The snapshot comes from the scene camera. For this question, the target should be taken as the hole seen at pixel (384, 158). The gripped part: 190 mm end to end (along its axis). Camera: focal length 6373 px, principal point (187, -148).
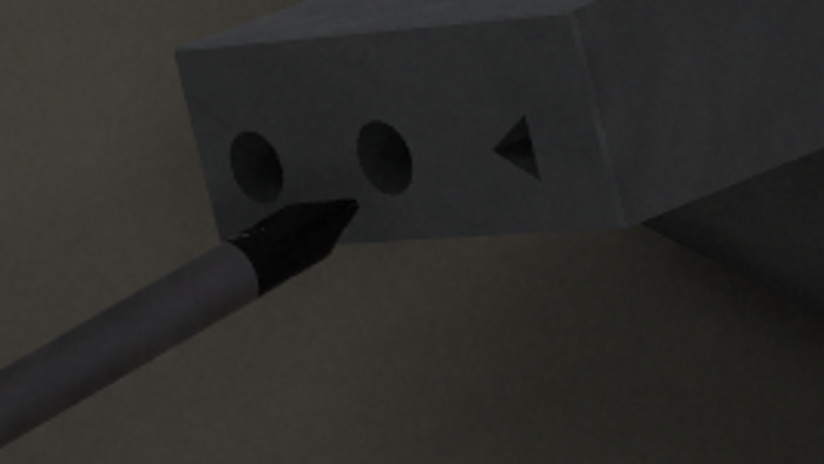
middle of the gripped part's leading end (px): (354, 204)
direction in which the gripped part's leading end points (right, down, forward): [0.75, -0.39, 0.53]
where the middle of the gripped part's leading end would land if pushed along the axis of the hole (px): (438, 171)
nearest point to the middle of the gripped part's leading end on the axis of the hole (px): (300, 190)
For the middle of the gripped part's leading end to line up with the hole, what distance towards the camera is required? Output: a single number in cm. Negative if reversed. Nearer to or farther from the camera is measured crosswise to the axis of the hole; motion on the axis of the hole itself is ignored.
-0.53
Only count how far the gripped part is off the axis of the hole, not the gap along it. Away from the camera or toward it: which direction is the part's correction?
Away from the camera.
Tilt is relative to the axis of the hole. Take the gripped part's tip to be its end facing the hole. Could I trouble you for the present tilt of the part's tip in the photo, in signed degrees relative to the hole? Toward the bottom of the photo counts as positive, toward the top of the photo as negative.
-7.3°
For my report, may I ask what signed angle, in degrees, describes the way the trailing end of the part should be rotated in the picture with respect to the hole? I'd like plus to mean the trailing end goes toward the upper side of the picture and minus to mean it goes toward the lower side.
+7.3°
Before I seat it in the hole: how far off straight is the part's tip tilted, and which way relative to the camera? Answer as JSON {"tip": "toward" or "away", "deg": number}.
{"tip": "toward", "deg": 8.4}
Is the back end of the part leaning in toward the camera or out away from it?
away
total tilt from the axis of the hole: 11.1°
